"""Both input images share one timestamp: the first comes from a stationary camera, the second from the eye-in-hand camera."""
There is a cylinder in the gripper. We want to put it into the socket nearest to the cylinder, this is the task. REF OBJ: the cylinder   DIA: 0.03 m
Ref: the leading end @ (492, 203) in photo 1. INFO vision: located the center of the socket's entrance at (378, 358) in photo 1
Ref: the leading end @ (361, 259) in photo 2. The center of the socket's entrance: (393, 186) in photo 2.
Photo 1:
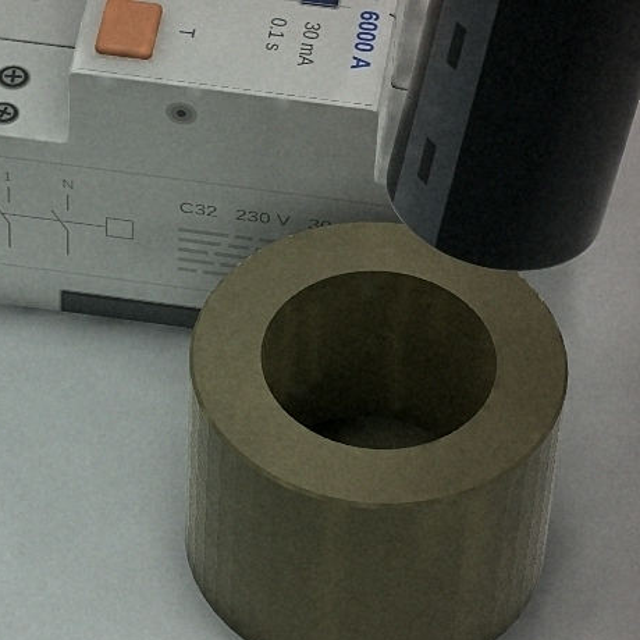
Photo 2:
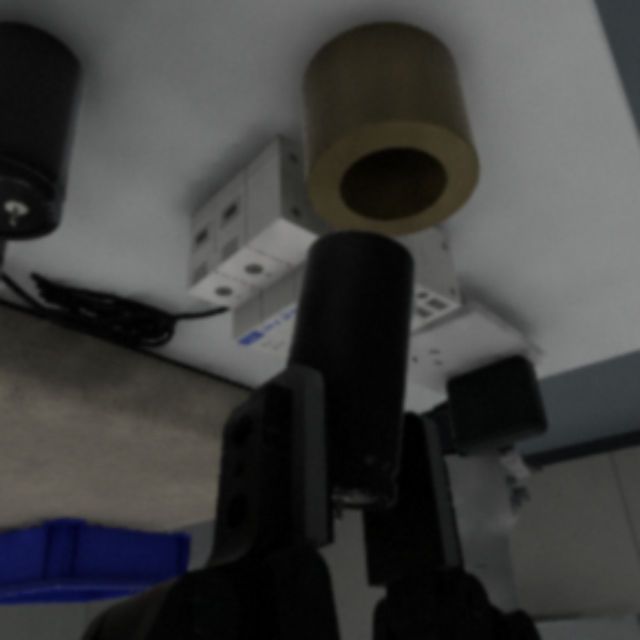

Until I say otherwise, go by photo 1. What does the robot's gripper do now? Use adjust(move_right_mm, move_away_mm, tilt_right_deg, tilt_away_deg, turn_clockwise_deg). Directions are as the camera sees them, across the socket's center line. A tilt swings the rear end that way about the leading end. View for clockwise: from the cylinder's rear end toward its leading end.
adjust(-13.6, -3.4, -7, -9, 0)
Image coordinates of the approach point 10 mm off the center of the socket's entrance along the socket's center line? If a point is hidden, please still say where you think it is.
(382, 311)
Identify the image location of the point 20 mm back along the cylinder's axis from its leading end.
(524, 88)
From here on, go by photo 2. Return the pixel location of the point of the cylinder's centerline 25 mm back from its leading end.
(350, 343)
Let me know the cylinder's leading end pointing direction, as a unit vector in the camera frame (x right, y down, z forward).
[0.10, -0.90, 0.42]
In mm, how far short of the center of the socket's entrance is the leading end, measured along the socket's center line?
30.2 mm
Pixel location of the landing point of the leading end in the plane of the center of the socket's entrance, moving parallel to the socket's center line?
(352, 174)
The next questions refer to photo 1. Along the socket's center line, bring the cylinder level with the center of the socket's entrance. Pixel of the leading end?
(476, 349)
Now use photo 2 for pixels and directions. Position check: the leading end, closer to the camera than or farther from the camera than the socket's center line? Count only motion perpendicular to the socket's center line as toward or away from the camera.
closer
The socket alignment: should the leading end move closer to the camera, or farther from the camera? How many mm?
7.8 mm farther
